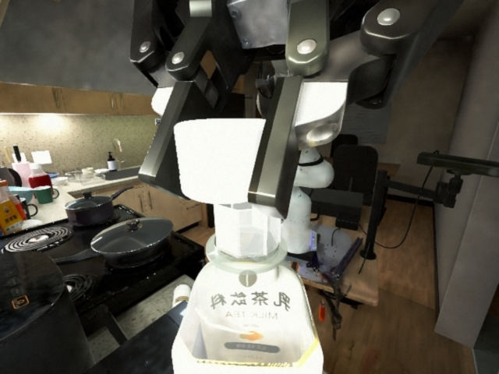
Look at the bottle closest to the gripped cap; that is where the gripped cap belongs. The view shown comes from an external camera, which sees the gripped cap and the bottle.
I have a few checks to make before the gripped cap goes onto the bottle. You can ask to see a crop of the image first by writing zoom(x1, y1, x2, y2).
zoom(130, 100, 300, 270)
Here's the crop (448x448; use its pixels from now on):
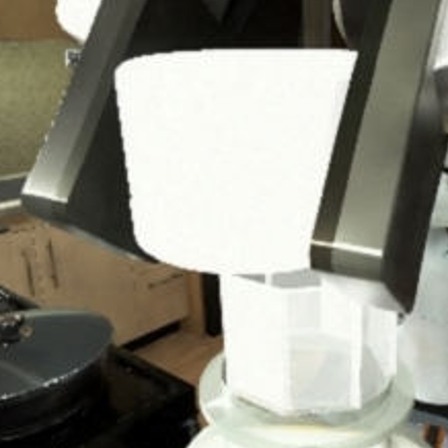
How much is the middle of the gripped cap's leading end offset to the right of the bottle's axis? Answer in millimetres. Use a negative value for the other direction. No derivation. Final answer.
-6
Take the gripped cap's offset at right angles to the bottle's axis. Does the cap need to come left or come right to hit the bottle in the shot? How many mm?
Right, 6 mm
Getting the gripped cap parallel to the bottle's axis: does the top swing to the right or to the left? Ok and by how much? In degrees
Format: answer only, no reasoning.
1.2° right
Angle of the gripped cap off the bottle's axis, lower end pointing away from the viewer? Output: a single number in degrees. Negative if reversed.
6.8
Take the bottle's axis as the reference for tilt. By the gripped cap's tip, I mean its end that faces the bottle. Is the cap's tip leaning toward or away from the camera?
It's leaning away from the camera.
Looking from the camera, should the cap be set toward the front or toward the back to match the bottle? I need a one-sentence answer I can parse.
It should be set toward the back.
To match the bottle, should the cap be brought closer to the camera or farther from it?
Farther
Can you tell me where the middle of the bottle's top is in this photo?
(305, 256)
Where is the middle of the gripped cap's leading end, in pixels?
(258, 225)
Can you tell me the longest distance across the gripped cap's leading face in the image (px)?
241
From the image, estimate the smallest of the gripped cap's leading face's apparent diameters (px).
96
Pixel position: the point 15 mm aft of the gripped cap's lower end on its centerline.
(250, 114)
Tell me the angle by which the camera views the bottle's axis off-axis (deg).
70.0
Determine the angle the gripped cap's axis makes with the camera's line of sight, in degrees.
66.6
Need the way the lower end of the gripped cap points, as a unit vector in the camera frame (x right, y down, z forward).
[0.03, 0.91, 0.41]
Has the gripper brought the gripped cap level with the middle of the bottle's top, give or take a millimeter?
No
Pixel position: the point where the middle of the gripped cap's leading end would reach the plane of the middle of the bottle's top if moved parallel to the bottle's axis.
(260, 267)
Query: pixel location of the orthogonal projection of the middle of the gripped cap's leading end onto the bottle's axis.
(304, 216)
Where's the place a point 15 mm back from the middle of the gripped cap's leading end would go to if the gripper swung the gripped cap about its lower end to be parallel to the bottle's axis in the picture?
(254, 112)
